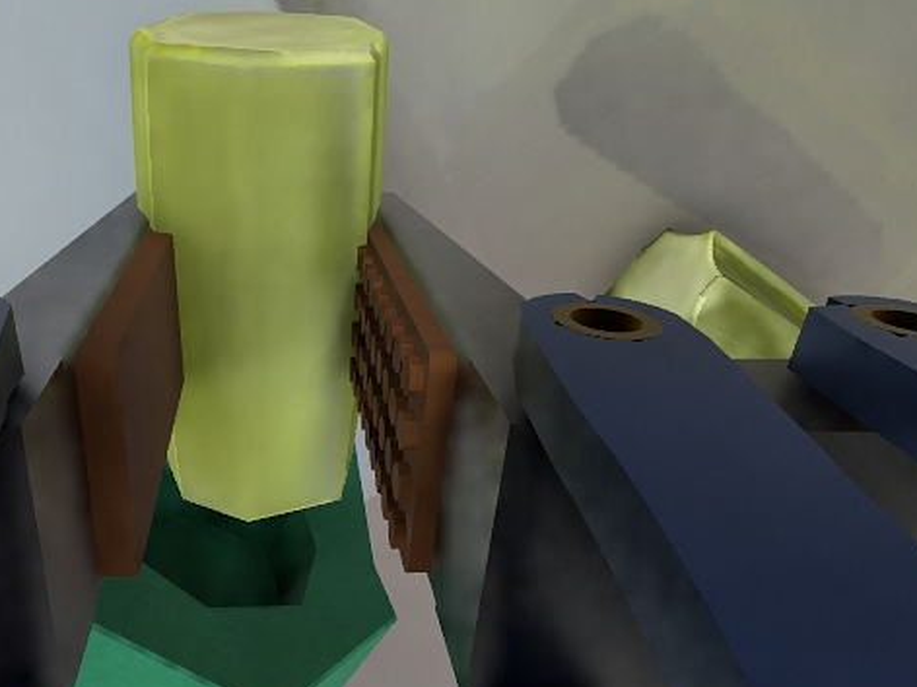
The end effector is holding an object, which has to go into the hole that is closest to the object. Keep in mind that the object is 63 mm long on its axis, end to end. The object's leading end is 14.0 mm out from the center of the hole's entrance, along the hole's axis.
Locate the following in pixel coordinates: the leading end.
(263, 458)

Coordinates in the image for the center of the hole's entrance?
(227, 529)

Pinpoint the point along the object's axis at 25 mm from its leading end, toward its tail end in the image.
(264, 325)

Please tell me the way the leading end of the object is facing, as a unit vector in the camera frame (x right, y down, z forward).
[-0.03, 0.82, 0.57]

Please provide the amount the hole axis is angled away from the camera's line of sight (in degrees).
47

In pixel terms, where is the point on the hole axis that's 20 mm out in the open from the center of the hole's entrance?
(275, 443)

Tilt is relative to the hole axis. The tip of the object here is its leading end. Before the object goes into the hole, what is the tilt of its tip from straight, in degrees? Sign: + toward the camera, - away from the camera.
-9°

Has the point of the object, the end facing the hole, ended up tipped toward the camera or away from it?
Away from it

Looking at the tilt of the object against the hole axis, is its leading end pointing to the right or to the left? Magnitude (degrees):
21° right

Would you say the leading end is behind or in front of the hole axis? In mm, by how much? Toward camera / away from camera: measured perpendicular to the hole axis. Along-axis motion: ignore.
3 mm behind
